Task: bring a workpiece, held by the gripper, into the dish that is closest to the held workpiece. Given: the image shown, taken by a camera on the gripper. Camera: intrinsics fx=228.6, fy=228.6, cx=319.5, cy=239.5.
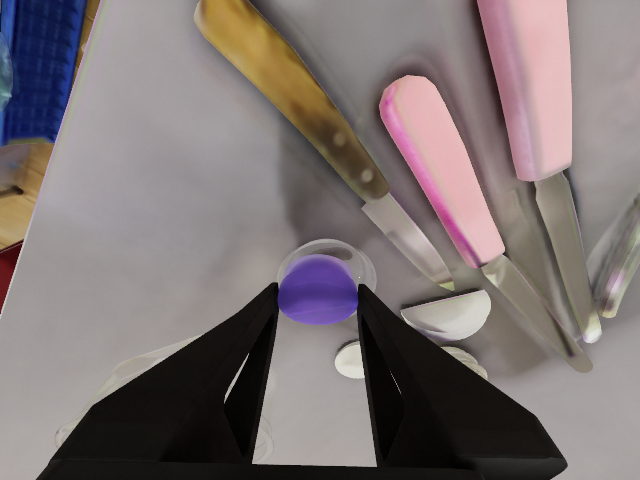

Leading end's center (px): (318, 277)
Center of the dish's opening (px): (326, 284)
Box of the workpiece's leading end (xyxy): [284, 254, 352, 295]
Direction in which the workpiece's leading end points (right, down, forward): [0.02, -0.68, 0.73]
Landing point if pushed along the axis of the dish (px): (318, 270)

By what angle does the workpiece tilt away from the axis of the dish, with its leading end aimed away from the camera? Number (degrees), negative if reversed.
-17

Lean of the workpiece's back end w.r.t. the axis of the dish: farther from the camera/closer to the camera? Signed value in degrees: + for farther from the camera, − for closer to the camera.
17

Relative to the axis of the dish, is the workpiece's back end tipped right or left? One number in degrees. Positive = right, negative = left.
-2

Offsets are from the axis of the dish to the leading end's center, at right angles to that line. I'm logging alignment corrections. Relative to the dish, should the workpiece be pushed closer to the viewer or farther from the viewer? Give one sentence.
It should be pushed farther from the viewer.
